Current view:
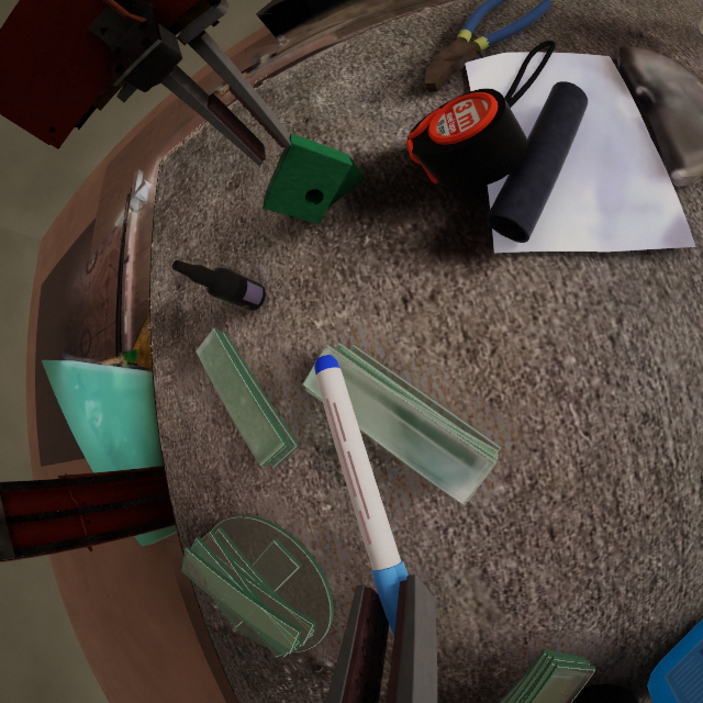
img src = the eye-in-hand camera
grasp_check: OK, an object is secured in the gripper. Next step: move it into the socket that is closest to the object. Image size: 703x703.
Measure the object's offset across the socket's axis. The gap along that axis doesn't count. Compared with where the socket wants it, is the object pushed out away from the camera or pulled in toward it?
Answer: Pulled in
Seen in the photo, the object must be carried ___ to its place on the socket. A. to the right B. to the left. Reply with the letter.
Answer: A
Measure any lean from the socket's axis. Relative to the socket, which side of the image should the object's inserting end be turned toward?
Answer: Right
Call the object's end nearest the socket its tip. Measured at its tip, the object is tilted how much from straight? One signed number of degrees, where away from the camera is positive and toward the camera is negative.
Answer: -8.5°
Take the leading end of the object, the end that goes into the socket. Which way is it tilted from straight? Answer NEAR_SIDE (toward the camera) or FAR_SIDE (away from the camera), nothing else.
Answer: NEAR_SIDE
